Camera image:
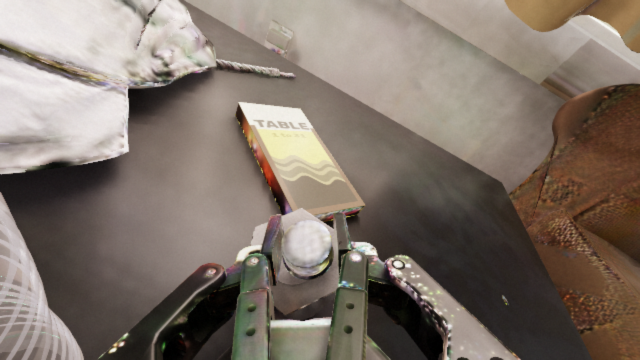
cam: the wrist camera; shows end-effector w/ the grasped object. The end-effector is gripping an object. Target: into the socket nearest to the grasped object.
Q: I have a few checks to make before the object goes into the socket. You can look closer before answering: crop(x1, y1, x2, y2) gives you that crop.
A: crop(250, 190, 380, 320)
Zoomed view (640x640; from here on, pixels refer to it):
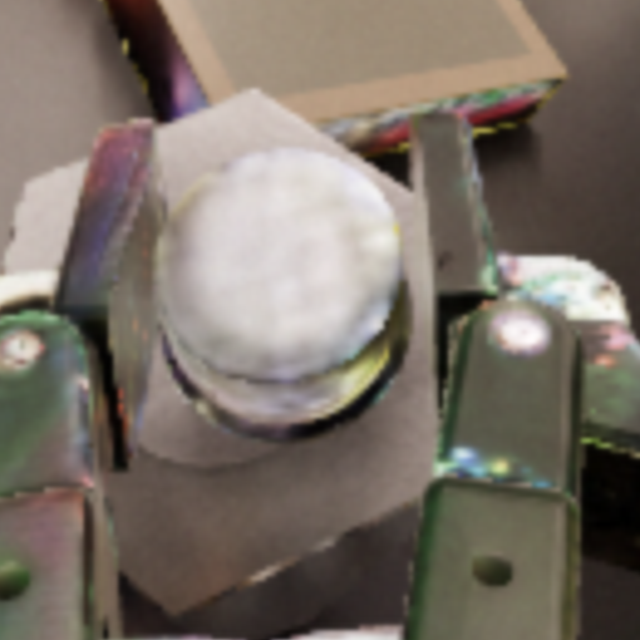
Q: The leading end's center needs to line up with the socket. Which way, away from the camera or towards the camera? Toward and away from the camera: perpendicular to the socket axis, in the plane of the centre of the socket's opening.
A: Away
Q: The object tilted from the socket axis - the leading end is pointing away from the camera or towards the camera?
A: Towards
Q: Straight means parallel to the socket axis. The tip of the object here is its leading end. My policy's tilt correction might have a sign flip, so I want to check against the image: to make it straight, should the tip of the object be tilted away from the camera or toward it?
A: The tip should be tilted away from the camera.
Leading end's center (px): (286,317)
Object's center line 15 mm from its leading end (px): (278,268)
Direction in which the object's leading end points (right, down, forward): [0.03, 0.61, 0.79]
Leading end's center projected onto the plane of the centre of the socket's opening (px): (290,336)
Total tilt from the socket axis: 6 deg
